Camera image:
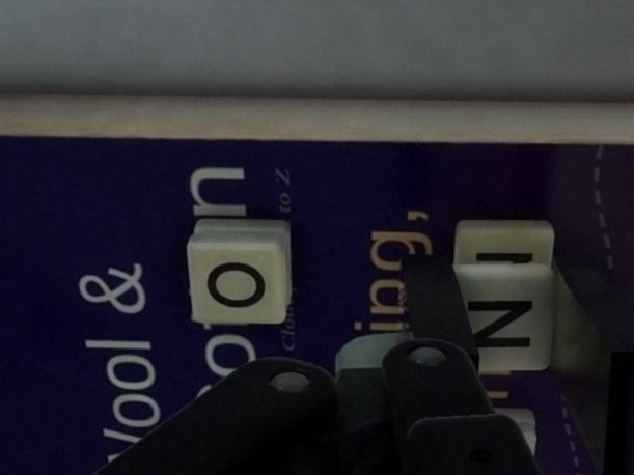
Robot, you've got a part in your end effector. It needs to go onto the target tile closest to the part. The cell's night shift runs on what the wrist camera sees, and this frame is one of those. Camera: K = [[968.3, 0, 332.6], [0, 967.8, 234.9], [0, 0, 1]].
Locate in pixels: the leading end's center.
[495, 313]
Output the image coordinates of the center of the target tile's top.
[503, 271]
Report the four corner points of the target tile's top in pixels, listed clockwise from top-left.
[457, 229], [556, 230], [547, 312], [452, 310]
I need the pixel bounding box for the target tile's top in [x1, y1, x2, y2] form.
[452, 229, 556, 312]
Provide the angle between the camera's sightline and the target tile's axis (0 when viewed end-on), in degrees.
33
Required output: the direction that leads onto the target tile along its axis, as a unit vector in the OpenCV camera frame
[0.04, -0.50, 0.87]
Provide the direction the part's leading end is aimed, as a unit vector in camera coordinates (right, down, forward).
[0.00, -0.35, 0.94]
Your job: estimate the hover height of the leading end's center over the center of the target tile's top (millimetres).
22.7
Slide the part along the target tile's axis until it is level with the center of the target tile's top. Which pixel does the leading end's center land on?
[483, 248]
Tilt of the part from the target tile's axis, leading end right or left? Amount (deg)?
4° left
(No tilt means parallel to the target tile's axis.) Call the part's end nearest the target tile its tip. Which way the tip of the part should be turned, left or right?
It should be turned to the right.
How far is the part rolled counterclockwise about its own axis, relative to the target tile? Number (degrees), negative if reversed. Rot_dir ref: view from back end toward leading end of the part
0
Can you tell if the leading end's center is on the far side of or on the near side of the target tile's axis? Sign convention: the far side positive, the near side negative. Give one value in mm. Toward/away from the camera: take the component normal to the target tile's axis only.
-6.2
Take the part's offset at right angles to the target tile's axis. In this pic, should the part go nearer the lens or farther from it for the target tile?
Farther
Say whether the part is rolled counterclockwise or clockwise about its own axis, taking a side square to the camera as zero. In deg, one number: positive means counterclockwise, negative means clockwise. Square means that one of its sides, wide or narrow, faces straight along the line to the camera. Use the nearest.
-20
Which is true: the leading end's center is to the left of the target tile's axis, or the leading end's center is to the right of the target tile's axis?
left
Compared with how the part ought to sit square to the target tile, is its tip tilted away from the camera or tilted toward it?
Away from the camera
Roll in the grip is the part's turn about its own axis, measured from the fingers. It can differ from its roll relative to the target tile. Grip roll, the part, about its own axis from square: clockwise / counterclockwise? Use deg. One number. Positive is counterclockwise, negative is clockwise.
1
